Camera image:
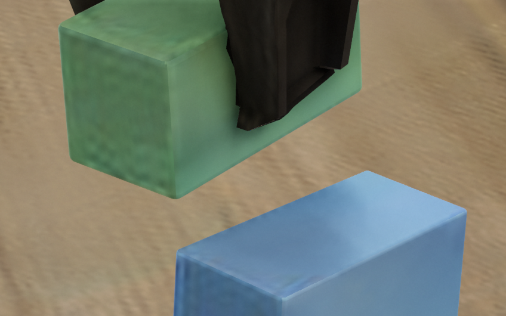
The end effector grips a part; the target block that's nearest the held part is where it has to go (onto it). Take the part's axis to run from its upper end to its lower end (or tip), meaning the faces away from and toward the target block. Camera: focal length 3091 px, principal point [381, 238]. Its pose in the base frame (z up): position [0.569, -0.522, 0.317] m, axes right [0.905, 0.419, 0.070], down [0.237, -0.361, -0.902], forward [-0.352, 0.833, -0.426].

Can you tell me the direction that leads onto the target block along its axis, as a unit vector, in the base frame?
[0.00, 0.00, -1.00]
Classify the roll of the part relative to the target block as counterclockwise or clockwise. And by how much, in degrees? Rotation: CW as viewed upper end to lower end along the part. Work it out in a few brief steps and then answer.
Across its lower end, its midline runs from [163, 107] to [275, 146]
Matched to the target block, that would run from [163, 107] to [274, 146]
So it's rolled about 1° counterclockwise
So: counterclockwise, 1°
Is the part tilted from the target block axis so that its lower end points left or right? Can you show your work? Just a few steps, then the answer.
Lower end at [218, 126]
20 mm back along its center line: [212, 35]
If it were straight, that would be at [223, 32]
The difference has a component of 10.3 px left
At about 5.14 px/mm, that's 10.3 / 5.14 = 2.0 mm
Its upper end leans asin(2.0 / 20) = 6° that way, so its lower end points right
So: right
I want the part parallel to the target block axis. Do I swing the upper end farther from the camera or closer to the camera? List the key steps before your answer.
Lower end at [218, 126]
20 mm back along its center line: [212, 35]
If it were straight, that would be at [223, 32]
The difference has a component of 2.4 px closer to the camera
At about 1.9 px/mm, that's 2.4 / 1.9 = 1.3 mm
Its upper end leans asin(1.3 / 20) = 4° that way, so its lower end points farther from the camera
So: farther
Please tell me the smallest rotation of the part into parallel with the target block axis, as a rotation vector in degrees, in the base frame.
[-6, 4, 0]
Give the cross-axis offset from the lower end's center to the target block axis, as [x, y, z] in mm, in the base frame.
[24.5, 0.0, 0.0]
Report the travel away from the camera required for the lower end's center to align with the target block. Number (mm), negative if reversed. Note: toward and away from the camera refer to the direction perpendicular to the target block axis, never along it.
-10.4
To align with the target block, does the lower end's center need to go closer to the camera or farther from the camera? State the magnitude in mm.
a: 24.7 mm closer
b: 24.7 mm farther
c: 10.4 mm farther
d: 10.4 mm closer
d
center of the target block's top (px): [324, 229]
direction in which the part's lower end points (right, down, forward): [0.03, 0.87, 0.48]
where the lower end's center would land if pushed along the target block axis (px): [214, 200]
